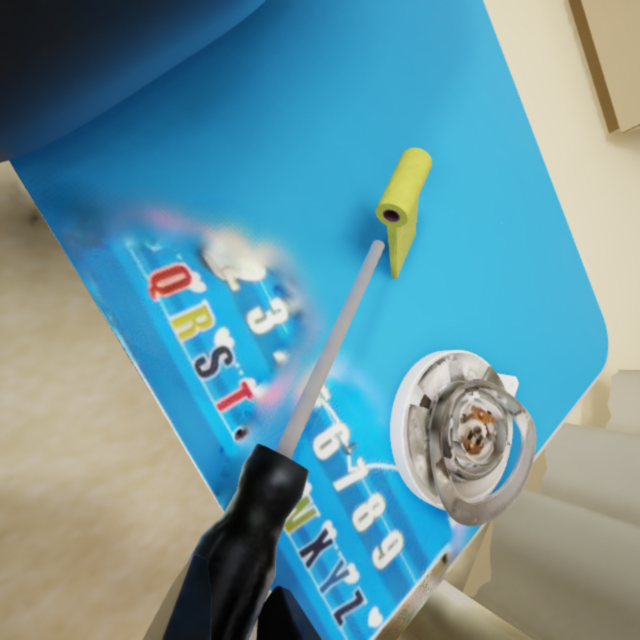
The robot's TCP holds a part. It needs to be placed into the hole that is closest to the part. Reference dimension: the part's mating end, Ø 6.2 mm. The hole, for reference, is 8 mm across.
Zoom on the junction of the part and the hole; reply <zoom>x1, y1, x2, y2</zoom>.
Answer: <zoom>320, 180, 470, 330</zoom>
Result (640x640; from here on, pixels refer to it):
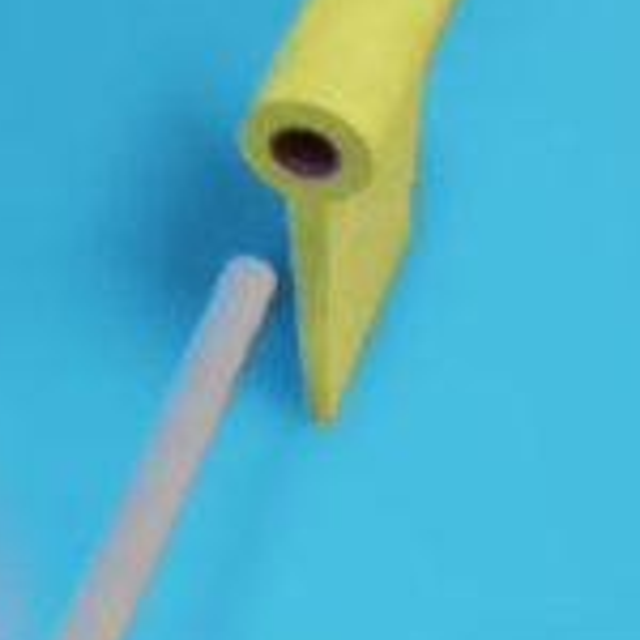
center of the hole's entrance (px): (304, 153)
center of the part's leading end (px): (251, 273)
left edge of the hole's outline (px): (273, 139)
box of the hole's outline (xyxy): [272, 129, 335, 175]
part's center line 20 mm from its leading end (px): (193, 402)
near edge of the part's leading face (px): (259, 256)
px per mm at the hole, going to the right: 8.2
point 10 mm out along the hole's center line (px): (275, 216)
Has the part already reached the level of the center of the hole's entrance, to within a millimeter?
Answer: no
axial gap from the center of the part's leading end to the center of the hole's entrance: 22.3 mm
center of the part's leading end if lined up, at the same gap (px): (238, 297)
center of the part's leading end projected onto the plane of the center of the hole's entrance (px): (318, 126)
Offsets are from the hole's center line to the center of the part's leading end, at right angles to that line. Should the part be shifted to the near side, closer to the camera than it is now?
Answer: No
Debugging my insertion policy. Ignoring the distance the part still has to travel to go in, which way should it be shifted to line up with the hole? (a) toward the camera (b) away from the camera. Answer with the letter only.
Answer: b
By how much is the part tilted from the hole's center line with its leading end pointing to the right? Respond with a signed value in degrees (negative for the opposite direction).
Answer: 0
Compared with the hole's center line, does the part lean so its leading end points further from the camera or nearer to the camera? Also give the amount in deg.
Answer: further, 9 degrees
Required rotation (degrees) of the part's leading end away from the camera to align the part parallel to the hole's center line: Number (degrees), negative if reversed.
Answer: -9
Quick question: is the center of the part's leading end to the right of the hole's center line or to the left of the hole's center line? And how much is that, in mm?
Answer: right, 0.2 mm
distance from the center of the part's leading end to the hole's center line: 5.5 mm
